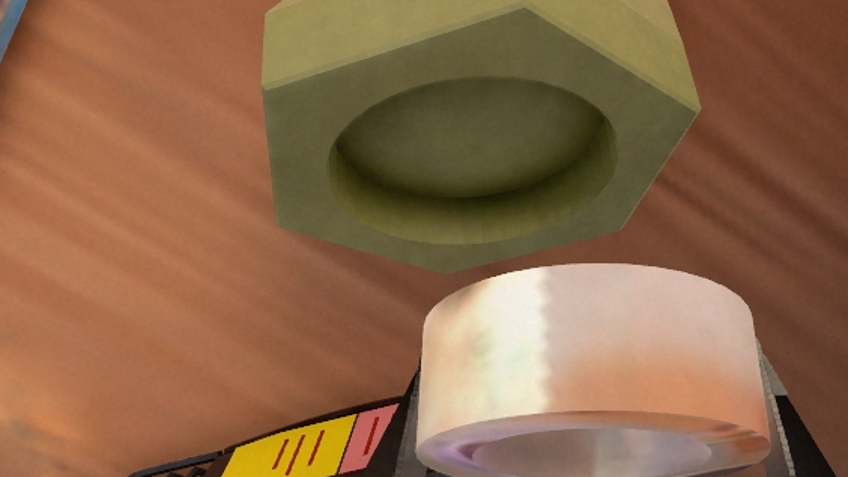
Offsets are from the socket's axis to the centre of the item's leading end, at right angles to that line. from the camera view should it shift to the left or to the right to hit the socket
to the left
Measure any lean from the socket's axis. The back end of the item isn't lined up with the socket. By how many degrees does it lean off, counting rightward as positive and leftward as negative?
-7°
